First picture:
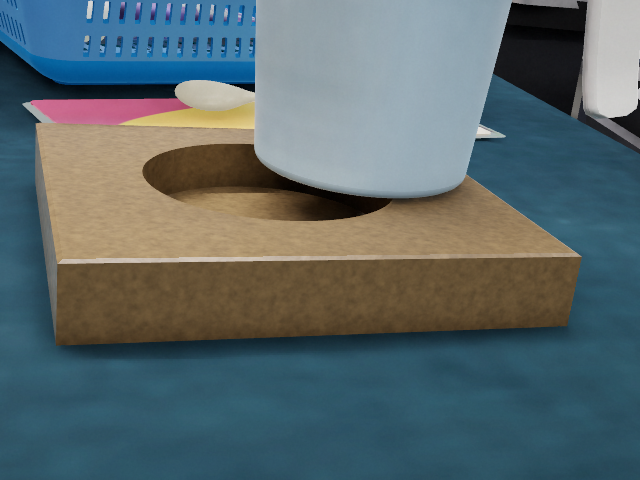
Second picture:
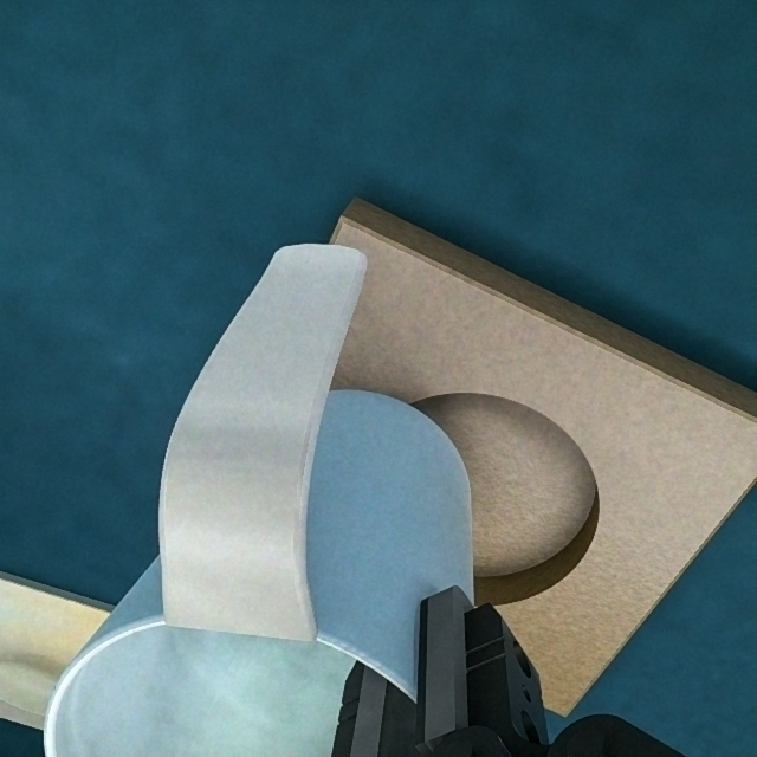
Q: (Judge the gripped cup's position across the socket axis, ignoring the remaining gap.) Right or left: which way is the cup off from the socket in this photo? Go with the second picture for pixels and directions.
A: It's off to the left.
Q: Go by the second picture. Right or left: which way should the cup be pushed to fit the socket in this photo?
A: It should be pushed to the right.
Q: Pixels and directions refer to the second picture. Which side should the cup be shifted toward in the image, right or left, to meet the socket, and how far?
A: Right, 31 mm
